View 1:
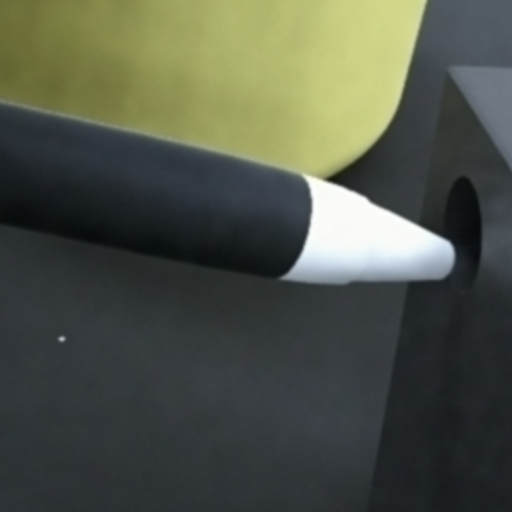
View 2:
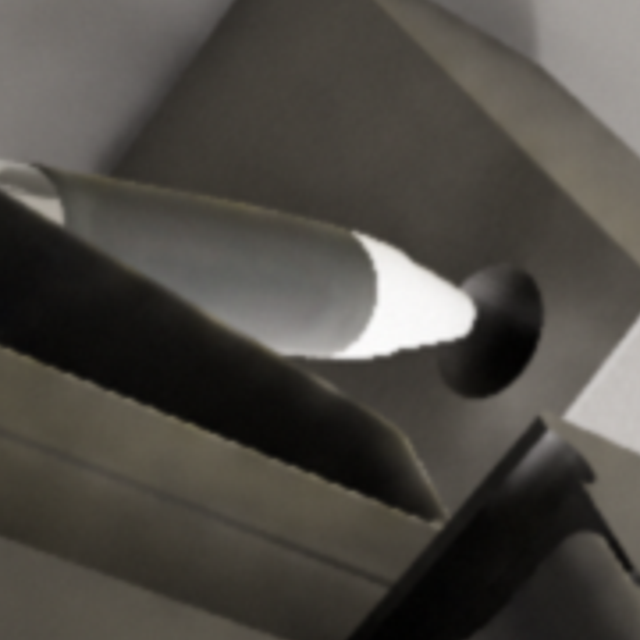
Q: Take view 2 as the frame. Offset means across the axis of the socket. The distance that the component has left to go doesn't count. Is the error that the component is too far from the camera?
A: Yes
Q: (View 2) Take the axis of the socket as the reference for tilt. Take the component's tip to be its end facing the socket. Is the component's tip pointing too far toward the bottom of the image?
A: No
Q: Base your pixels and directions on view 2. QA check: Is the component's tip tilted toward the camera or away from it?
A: The tip is tilted 14° away from the camera.
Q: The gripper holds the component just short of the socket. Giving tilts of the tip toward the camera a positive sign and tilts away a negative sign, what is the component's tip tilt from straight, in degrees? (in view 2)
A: -14°
